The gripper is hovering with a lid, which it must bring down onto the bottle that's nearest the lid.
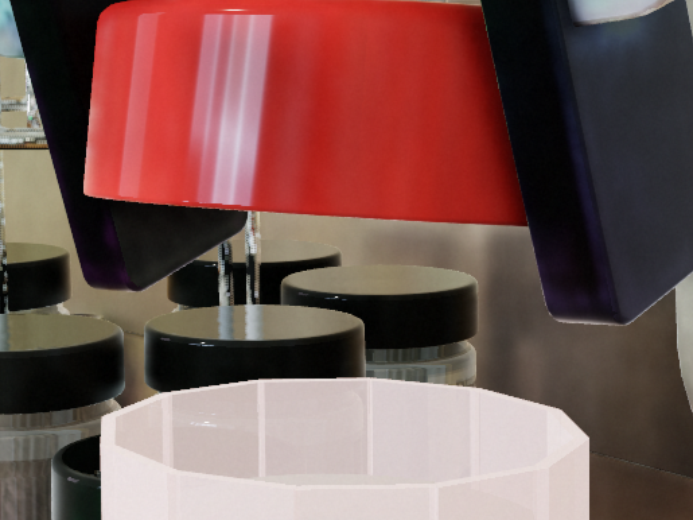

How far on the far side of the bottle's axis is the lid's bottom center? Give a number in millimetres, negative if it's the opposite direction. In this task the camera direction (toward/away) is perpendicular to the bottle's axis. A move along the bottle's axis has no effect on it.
3.4

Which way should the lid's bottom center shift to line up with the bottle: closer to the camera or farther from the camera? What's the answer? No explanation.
Closer

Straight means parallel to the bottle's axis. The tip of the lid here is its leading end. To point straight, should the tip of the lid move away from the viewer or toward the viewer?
away

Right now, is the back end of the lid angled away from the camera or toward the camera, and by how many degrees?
Away from the camera, 5.5 degrees

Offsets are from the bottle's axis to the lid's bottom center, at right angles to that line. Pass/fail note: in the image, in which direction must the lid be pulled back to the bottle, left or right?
Left

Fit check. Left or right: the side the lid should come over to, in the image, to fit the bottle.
Left

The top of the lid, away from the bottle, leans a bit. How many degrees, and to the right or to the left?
4.0° to the right

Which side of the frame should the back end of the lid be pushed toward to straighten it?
Left

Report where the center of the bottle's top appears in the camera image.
(337, 427)

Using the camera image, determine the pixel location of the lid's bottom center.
(354, 211)

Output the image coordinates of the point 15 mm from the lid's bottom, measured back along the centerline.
(363, 61)

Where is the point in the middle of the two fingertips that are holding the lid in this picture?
(384, 299)

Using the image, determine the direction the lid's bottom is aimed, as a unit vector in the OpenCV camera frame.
[-0.06, 1.00, 0.00]

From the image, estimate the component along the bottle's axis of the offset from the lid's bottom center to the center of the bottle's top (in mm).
21.2 mm

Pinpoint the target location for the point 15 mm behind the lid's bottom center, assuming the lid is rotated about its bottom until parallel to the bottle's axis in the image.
(353, 61)

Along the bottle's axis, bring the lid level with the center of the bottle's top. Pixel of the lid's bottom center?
(356, 419)
